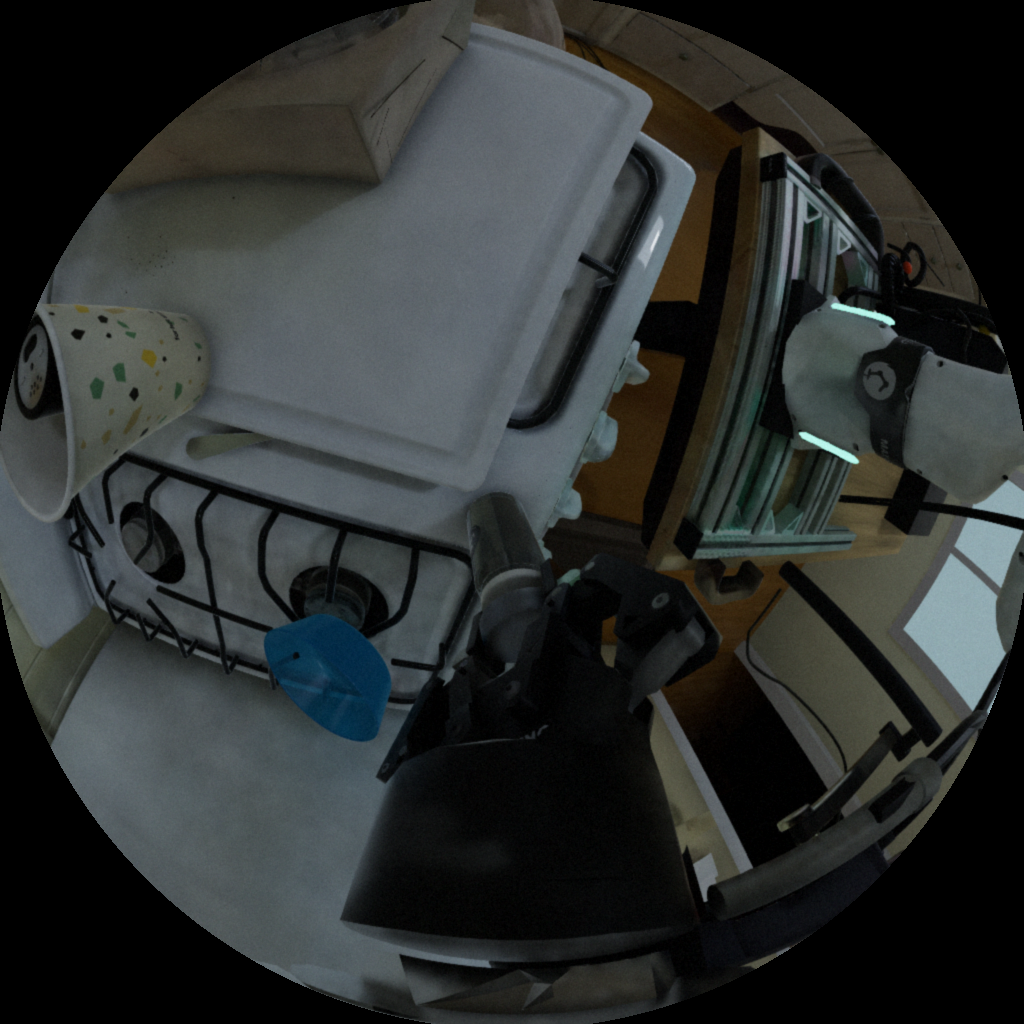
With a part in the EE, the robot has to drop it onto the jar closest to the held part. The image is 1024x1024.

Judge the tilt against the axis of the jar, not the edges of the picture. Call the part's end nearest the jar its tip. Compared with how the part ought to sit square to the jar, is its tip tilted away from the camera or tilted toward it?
Toward it
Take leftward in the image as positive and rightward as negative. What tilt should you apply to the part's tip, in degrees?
-3°
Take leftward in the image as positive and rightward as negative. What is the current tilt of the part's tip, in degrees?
3°
